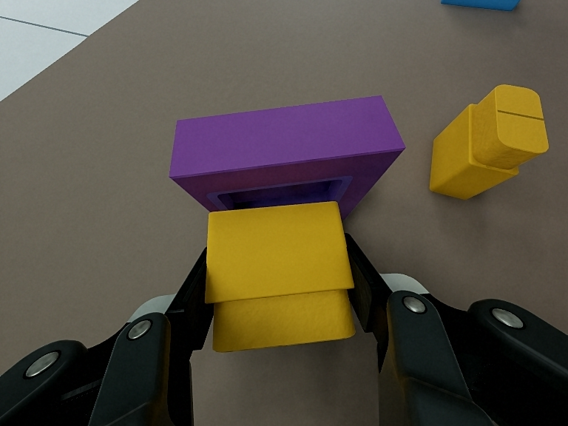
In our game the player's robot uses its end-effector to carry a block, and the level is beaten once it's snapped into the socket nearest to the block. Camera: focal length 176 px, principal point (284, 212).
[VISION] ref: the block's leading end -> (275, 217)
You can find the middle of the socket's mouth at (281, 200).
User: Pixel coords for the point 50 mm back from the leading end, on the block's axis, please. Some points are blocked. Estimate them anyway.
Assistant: (283, 321)
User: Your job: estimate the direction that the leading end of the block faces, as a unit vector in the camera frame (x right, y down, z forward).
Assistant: [-0.10, -0.93, 0.36]
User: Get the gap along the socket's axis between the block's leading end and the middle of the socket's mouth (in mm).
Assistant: 9.5 mm
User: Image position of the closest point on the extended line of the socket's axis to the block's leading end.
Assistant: (283, 216)
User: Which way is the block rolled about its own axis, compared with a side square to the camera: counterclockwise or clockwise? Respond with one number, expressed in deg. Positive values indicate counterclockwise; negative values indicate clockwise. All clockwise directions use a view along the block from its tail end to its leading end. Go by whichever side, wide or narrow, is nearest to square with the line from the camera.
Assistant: 1
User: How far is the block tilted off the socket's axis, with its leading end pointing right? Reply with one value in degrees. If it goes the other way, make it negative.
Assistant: 1
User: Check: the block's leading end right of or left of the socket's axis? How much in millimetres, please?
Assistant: left, 4.6 mm
